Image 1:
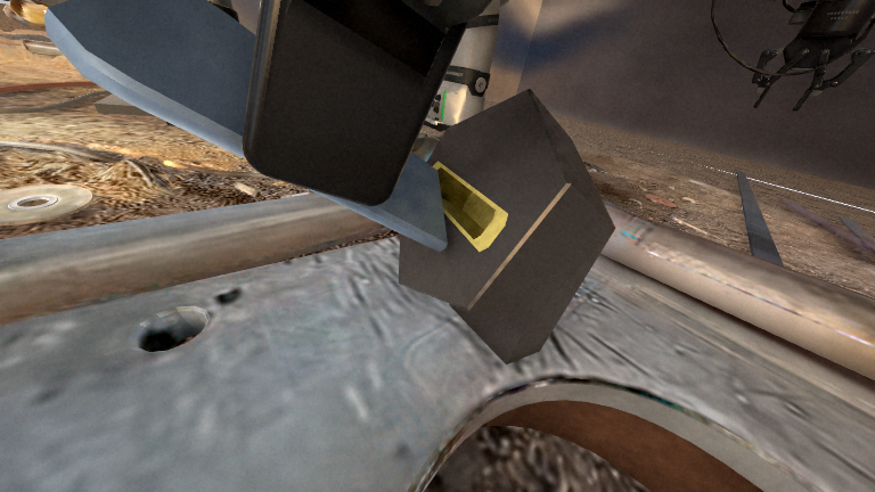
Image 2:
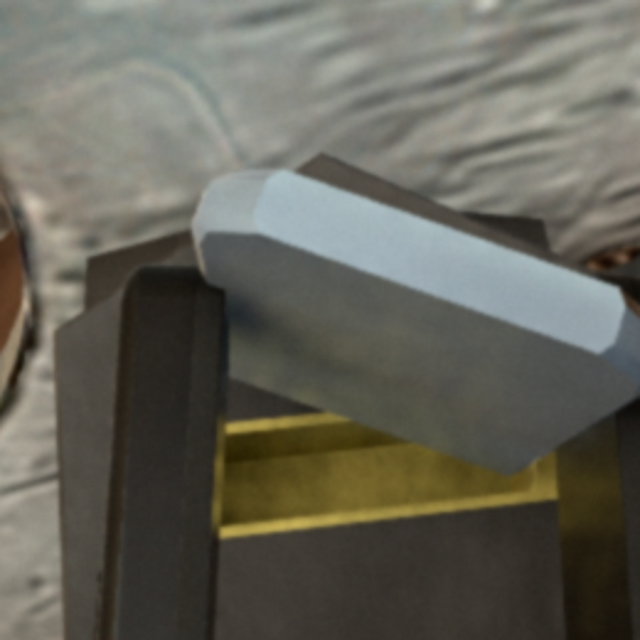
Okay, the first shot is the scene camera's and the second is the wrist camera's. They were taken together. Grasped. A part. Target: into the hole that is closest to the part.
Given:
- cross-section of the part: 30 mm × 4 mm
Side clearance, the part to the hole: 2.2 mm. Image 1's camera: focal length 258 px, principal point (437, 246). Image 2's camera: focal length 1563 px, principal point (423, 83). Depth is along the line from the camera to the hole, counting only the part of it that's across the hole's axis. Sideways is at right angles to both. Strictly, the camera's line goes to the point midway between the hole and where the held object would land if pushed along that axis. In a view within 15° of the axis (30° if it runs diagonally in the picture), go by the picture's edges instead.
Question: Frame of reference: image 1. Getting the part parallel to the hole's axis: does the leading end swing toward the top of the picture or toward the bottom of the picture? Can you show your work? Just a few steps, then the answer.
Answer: Leading end at (437, 207)
50 mm back along its center line: (224, 73)
If it were straight, that would be at (218, 91)
The difference has a component of 18.8 px toward the top of the picture
At about 6.03 px/mm, that's 18.8 / 6.03 = 3.1 mm
Its back end leans asin(3.1 / 50) = 4° that way, so its leading end points toward the bottom of the picture
Answer: up

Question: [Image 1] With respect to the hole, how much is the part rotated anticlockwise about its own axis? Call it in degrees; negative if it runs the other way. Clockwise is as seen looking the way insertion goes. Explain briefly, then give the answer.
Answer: Across its leading end, its midline runs from (432, 210) to (442, 203)
Matched to the hole, that would run from (433, 212) to (441, 201)
So it's rolled about 25° clockwise
Answer: -25

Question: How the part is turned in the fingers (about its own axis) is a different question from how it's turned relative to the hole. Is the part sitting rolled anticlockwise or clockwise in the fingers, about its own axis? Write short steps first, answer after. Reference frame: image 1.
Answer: Across its leading end, its midline runs from (432, 210) to (442, 203)
Square in the fingers, that would run from (432, 212) to (441, 201)
So it's rolled about 18° clockwise
Answer: clockwise

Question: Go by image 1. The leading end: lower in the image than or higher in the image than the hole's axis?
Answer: lower

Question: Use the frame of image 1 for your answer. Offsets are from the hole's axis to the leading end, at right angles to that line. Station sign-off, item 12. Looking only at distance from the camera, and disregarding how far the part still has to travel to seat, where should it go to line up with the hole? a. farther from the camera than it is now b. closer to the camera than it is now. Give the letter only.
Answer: b

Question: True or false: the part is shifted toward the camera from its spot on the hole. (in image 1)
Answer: False

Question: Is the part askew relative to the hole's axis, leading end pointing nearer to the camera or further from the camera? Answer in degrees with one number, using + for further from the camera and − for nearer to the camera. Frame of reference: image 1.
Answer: 1

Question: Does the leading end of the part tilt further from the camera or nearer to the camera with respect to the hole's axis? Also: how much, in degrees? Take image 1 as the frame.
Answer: further, 1°
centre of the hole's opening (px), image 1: (454, 197)
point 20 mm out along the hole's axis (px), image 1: (392, 161)
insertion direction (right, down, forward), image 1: [0.75, 0.31, 0.58]
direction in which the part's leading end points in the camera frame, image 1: [0.71, 0.35, 0.60]
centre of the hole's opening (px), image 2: (354, 465)
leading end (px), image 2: (374, 406)
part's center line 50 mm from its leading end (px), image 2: (419, 305)
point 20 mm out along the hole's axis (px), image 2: (366, 426)
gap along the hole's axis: 1.6 mm
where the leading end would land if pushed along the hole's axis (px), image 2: (373, 409)
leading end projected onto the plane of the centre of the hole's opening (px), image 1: (441, 209)
